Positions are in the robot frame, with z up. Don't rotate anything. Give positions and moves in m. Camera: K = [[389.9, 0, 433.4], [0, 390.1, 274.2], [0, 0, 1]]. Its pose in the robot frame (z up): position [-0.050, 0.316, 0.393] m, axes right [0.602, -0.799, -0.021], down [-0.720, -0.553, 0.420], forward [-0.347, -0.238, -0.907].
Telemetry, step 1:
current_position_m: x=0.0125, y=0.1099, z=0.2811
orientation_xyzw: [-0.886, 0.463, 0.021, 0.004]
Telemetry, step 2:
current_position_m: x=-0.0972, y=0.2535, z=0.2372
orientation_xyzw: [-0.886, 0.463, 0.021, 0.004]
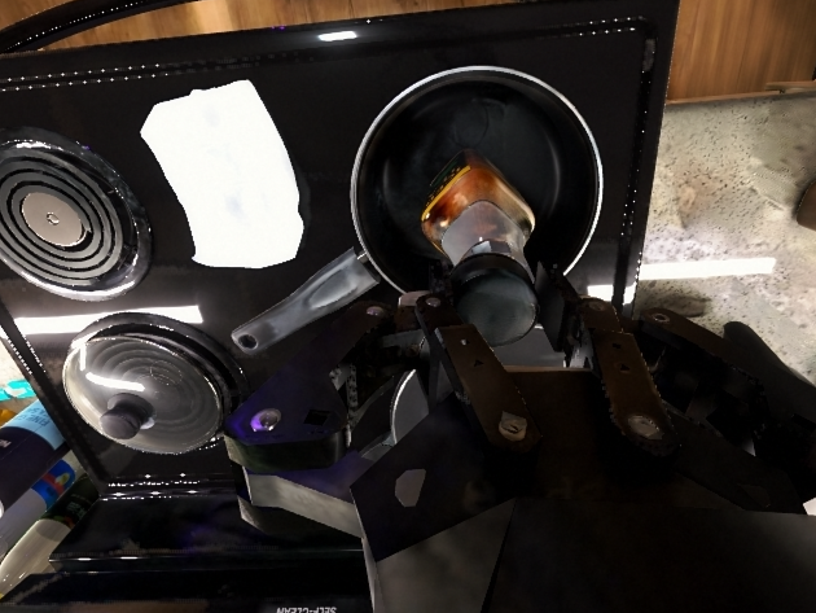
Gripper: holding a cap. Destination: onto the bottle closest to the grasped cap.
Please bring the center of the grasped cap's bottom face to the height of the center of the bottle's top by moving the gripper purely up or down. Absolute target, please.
x=-0.0972, y=0.2535, z=0.2313

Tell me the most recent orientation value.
[-0.886, 0.463, 0.021, 0.004]
